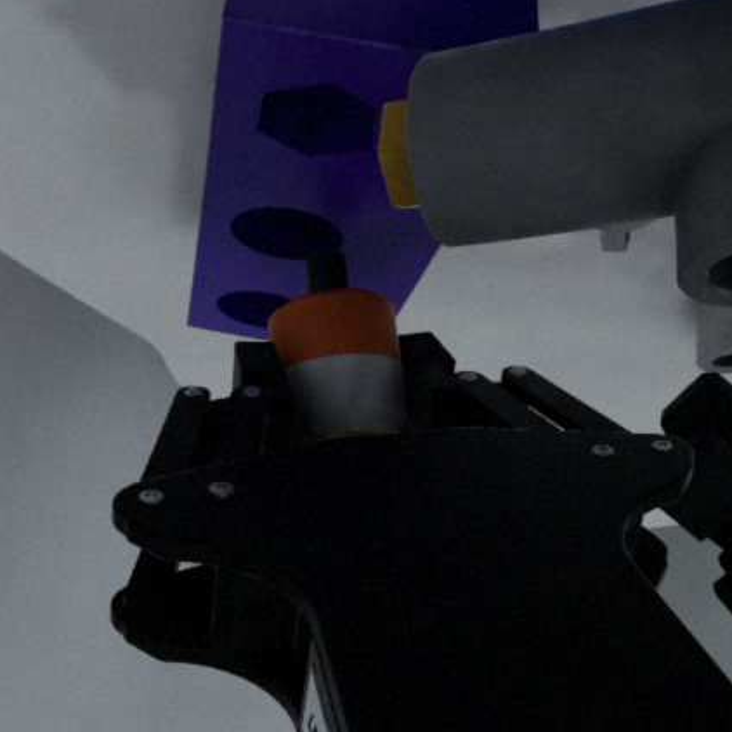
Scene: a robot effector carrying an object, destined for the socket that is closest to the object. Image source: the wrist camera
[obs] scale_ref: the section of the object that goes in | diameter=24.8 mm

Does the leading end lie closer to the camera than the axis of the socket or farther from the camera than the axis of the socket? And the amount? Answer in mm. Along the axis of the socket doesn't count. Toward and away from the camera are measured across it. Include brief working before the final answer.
Leading end at [324, 257], socket at [286, 234]
Gap along the axis ≈ 5.9 mm
Pushed straight in, it lands at [328, 233]
Its miss has a component of 6.7 px closer to the camera
Scale that way ≈ 1.99 px/mm
Offset = 6.7 / 1.99 = 3.4 mm
Answer: 3.4 mm closer

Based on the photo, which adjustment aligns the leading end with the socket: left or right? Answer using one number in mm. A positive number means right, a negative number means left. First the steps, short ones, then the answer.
Leading end at [324, 257], socket at [286, 234]
Gap along the axis ≈ 5.9 mm
Pushed straight in, it lands at [328, 233]
Its miss has a component of 41.1 px right
Scale that way ≈ 4.43 px/mm
Offset = 41.1 / 4.43 = 9.3 mm
Answer: -9.3

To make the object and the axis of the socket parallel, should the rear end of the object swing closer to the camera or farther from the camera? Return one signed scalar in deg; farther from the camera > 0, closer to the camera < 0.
0

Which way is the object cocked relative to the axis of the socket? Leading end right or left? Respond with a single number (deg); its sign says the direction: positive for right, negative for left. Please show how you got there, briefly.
Leading end at [324, 257]
30 mm back along its center line: [337, 384]
If it were straight, that would be at [304, 384]
The difference has a component of 33.0 px right
At about 4.84 px/mm, that's 33.0 / 4.84 = 6.8 mm
Its rear end leans asin(6.8 / 30) = 13° that way, so its leading end points left
Answer: -13

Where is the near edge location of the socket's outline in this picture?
[289, 208]
